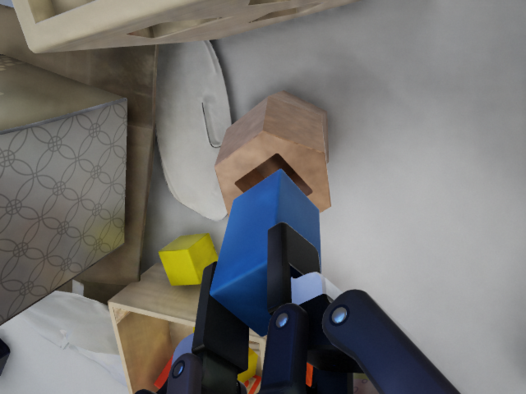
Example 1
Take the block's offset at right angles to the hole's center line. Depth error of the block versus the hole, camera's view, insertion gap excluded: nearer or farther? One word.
nearer

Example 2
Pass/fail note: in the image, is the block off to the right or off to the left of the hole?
Off to the right
